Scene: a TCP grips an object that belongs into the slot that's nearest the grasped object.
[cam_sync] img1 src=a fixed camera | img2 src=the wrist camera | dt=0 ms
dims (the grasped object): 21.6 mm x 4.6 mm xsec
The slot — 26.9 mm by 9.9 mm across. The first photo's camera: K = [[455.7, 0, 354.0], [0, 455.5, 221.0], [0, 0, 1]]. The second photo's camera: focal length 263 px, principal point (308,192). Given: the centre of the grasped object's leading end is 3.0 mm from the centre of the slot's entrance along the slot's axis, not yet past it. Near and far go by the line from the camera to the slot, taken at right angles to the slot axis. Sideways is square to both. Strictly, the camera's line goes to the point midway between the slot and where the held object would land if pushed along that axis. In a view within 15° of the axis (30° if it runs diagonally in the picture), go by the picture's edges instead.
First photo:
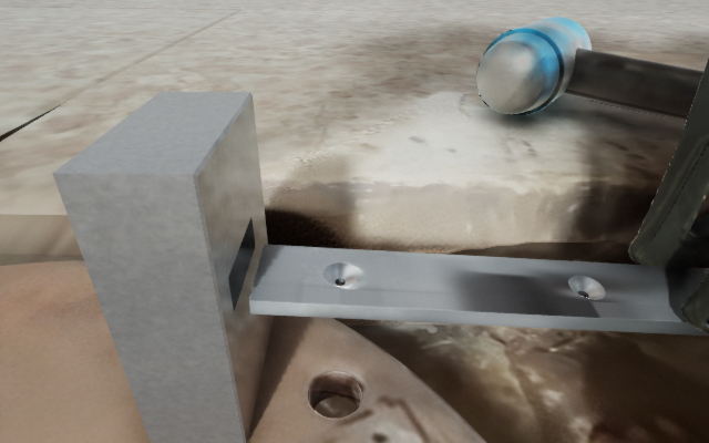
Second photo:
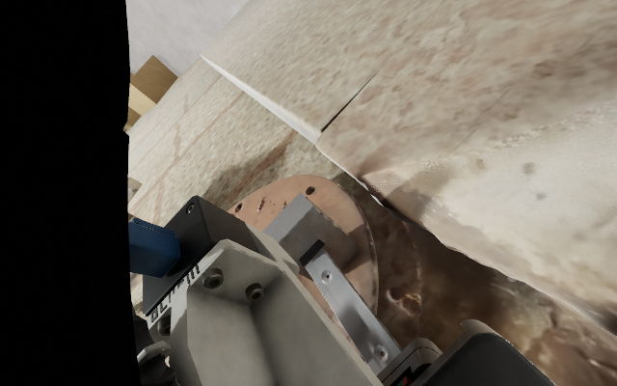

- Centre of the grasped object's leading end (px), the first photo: (256,276)
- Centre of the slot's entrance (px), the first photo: (243,260)
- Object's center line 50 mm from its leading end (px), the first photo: (453,286)
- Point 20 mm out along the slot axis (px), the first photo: (324,260)
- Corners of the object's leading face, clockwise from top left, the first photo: (263,243), (264,256), (249,314), (248,300)
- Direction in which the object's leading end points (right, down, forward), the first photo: [-1.00, -0.06, -0.04]
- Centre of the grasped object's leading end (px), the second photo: (314,258)
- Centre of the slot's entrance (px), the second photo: (310,253)
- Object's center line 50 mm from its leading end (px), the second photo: (349,306)
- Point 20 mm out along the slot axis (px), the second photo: (321,269)
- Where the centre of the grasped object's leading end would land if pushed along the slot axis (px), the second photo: (313,255)
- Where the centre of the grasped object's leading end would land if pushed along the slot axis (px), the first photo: (244,276)

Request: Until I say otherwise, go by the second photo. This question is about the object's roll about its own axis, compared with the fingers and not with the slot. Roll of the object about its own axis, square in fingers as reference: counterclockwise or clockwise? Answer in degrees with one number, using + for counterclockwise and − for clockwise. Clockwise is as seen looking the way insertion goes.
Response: 3

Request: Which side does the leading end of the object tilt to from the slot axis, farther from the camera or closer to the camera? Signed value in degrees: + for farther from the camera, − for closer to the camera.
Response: -3

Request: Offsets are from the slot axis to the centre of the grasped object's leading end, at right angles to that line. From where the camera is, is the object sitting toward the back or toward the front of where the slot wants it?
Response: back

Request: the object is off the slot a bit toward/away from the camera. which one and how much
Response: away, 4.5 mm
